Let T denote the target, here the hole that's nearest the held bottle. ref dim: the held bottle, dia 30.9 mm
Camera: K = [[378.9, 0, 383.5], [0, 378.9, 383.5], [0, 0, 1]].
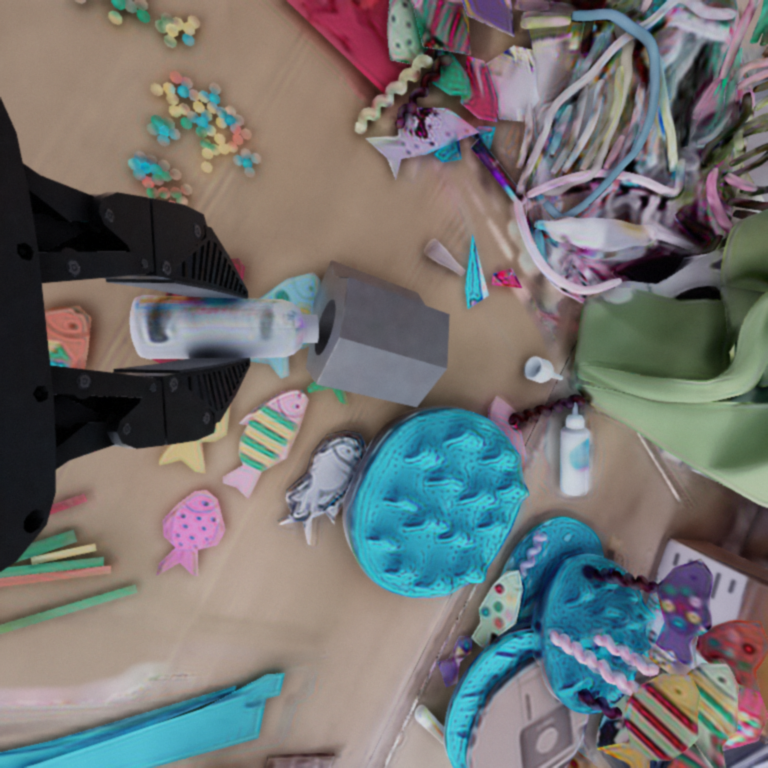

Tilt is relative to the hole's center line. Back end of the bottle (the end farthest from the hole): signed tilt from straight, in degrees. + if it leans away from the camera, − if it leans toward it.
5°

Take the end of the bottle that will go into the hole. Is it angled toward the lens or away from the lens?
Toward the lens

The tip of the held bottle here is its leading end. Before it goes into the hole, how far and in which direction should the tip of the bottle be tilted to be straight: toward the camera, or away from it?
5° away from the camera

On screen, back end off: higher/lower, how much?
Lower, 16°

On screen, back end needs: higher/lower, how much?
Higher, 16°

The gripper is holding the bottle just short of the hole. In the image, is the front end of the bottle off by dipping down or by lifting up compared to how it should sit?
up

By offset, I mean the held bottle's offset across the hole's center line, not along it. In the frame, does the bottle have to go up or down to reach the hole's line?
It has to go up in the frame.

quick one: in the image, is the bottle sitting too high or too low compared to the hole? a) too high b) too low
b

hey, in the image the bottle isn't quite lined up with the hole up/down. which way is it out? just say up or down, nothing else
down
